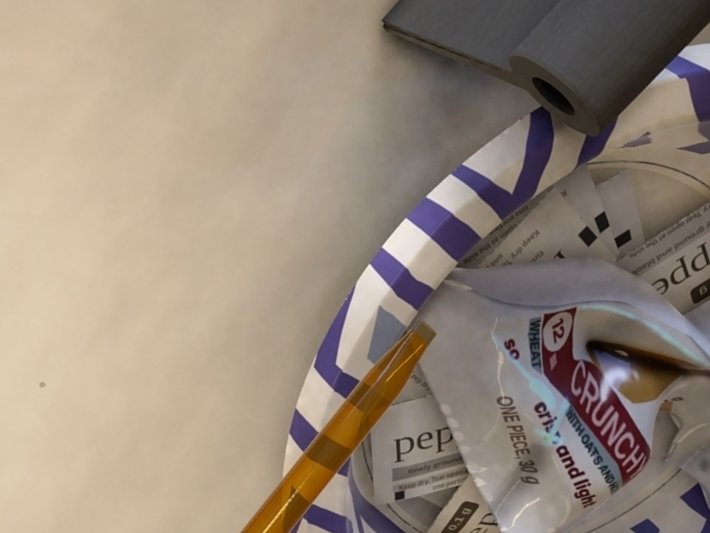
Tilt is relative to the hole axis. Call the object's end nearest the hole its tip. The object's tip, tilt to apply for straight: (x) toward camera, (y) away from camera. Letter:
x

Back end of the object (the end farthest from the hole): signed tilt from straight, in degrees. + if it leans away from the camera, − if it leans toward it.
-12°

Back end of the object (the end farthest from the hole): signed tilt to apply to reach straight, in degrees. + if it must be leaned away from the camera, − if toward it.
12°

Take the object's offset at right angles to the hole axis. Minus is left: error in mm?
10.0 mm

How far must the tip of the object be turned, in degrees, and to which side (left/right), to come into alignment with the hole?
5 degrees, right
